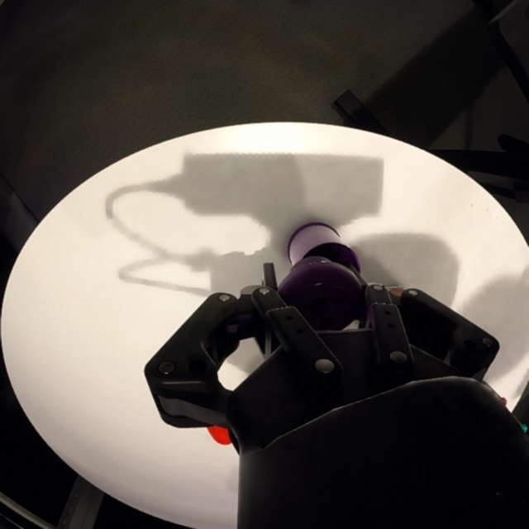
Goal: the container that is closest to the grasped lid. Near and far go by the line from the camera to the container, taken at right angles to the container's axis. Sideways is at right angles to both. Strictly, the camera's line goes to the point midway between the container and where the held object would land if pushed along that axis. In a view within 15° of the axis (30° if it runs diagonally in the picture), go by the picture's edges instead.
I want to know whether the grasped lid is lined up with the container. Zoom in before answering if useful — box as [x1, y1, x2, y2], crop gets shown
[220, 160, 430, 370]
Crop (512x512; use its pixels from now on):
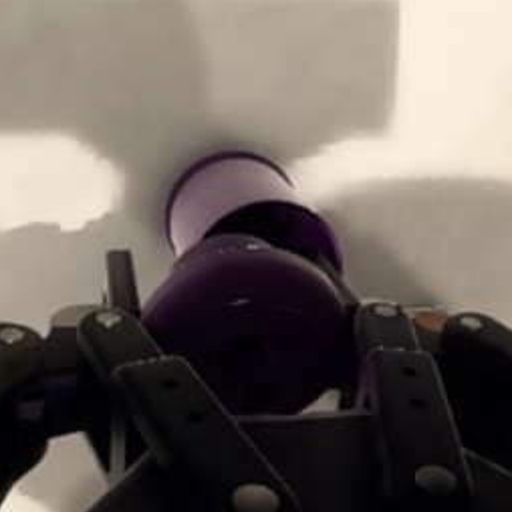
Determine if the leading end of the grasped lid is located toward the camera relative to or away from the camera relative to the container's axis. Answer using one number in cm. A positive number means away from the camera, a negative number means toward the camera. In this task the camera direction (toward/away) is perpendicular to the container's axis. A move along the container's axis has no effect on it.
-1.12
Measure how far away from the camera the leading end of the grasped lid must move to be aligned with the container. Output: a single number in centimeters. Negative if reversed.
1.12
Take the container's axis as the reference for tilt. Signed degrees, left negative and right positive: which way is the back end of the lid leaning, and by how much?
-6°
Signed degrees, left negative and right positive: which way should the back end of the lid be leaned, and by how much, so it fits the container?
+6°
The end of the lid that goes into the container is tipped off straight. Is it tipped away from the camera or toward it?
toward
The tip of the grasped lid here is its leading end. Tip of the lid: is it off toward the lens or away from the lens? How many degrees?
Toward the lens, 11°
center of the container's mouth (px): (267, 277)
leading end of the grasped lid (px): (226, 285)
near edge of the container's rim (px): (235, 214)
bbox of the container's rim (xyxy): [193, 206, 337, 343]
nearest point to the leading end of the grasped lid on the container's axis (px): (281, 303)
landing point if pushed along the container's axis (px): (215, 260)
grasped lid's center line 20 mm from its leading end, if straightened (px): (242, 324)
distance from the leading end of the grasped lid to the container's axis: 1.50 cm
